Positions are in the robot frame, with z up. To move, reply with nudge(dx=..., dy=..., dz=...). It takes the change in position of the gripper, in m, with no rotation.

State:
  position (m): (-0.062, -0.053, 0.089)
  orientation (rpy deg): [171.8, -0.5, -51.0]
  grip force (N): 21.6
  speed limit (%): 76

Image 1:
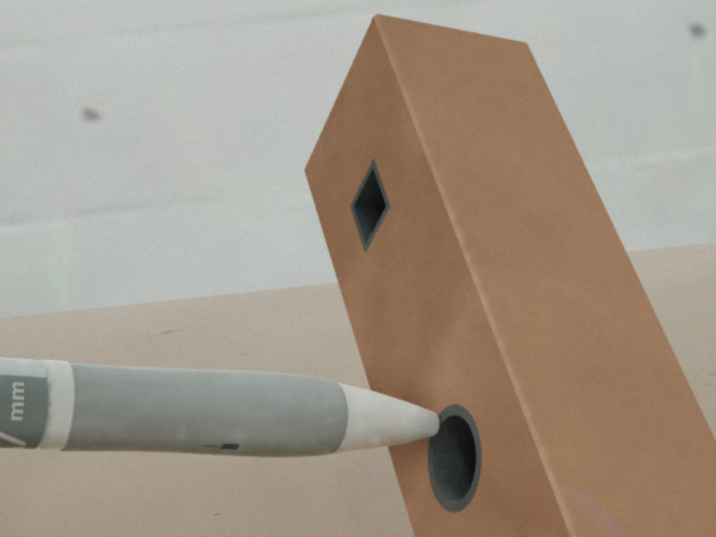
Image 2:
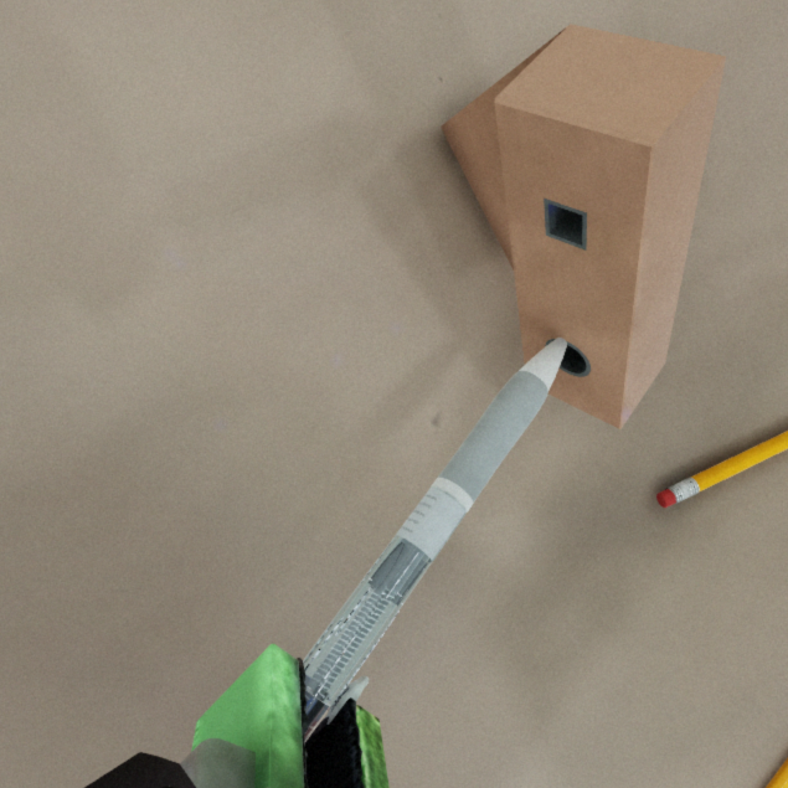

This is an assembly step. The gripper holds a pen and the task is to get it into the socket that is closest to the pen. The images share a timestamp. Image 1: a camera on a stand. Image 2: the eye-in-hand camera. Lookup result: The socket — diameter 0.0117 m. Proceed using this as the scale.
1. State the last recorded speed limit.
76%
